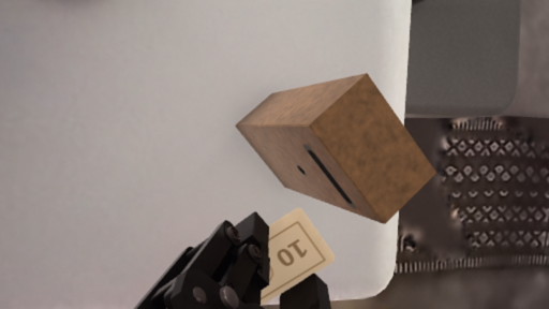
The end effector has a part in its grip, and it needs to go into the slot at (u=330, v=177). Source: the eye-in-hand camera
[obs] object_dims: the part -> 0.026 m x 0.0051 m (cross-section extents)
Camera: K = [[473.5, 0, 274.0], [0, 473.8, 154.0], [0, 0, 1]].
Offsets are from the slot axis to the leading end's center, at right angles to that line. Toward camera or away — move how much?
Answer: 8 mm toward the camera.
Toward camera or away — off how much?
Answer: 8 mm away from the camera.
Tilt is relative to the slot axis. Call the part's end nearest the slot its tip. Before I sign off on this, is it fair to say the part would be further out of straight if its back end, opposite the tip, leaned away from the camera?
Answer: Yes
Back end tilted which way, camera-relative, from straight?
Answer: Away from the camera.
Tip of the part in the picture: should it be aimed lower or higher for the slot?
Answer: higher
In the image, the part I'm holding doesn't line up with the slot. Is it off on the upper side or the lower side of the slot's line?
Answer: lower
